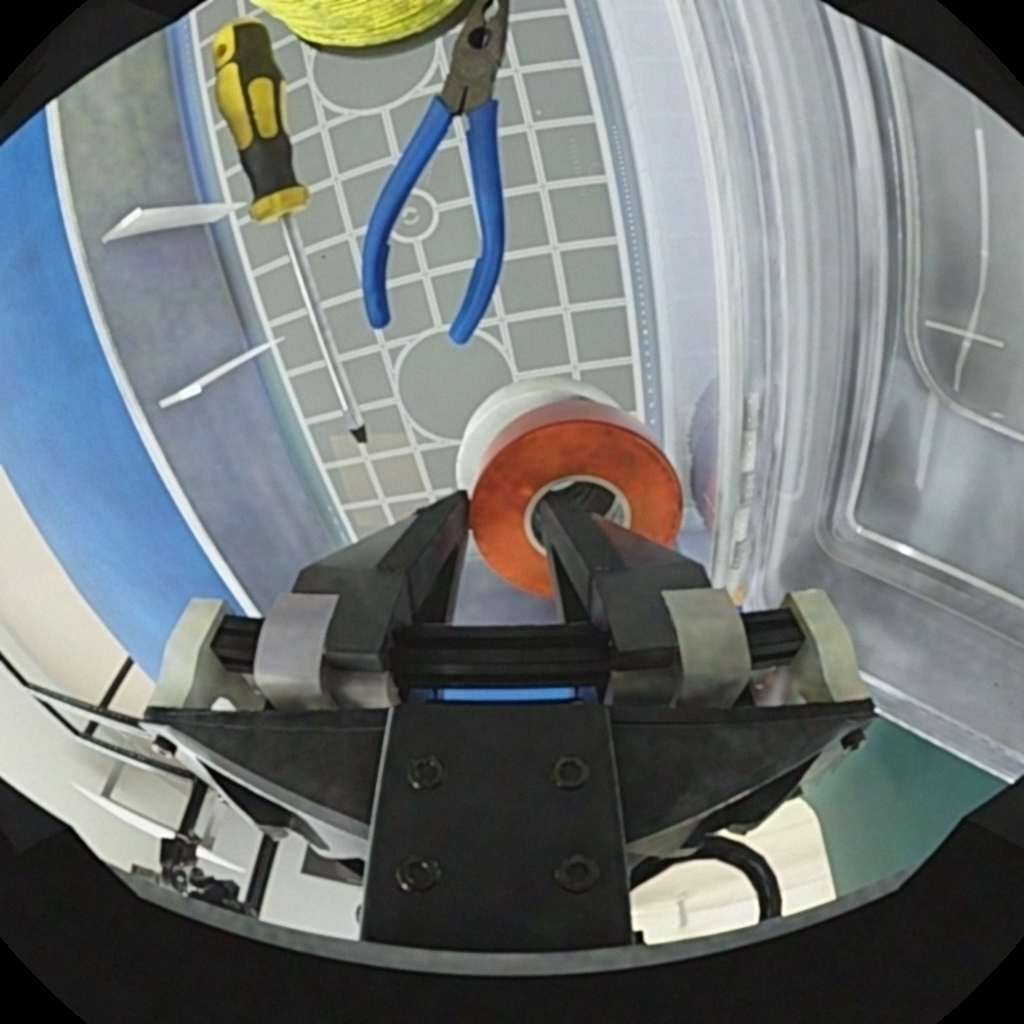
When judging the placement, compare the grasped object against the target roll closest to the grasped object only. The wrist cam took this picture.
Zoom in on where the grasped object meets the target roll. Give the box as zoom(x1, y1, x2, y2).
zoom(310, 210, 730, 630)
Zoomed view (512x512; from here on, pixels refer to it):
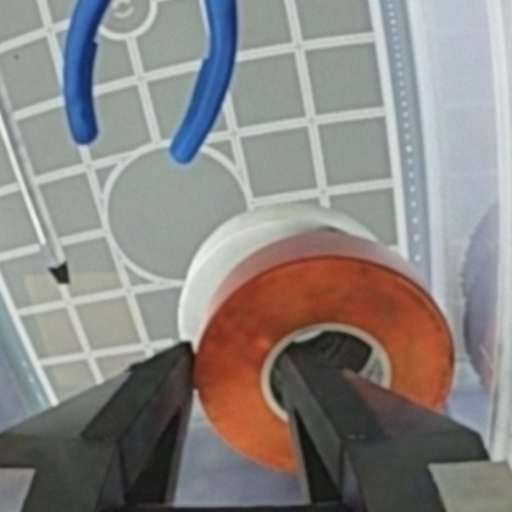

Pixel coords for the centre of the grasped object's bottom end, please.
(321, 345)

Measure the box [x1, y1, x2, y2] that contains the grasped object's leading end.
[201, 230, 439, 437]

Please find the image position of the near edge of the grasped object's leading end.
(313, 230)

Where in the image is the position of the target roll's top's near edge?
(281, 219)

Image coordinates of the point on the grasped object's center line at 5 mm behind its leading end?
(323, 354)

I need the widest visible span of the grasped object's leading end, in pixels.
240 px

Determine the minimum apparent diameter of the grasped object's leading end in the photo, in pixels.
205 px

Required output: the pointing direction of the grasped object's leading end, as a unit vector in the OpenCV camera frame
[0.04, -0.56, 0.83]

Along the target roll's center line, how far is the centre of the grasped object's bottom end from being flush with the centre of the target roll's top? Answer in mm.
11 mm

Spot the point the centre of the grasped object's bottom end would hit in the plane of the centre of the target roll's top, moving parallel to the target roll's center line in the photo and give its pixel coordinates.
(319, 326)

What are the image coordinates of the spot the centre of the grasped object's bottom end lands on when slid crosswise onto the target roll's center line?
(293, 347)

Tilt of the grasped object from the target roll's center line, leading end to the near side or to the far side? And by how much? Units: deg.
Far side, 1 degree

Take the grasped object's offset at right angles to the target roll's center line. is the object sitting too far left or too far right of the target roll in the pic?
too far right

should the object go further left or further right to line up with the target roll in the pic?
further left
